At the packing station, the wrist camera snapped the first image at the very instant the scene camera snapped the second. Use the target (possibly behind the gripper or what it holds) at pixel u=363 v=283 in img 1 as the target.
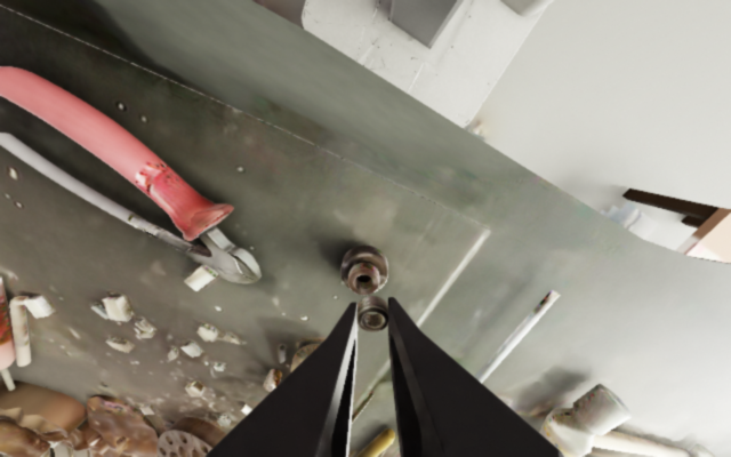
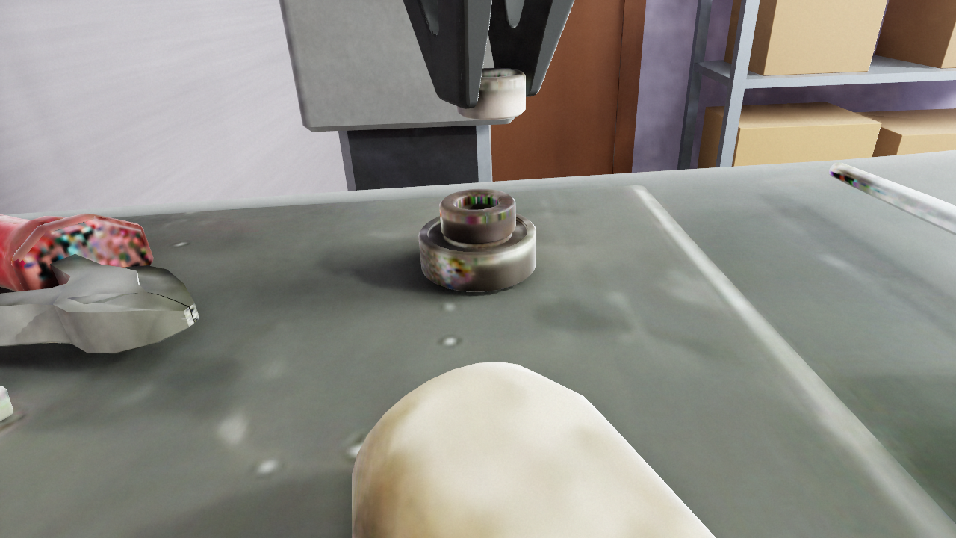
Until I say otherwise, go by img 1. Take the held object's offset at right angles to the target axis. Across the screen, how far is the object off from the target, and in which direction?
5.1 mm to the right
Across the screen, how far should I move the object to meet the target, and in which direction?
5.1 mm to the left
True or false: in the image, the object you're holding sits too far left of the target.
False
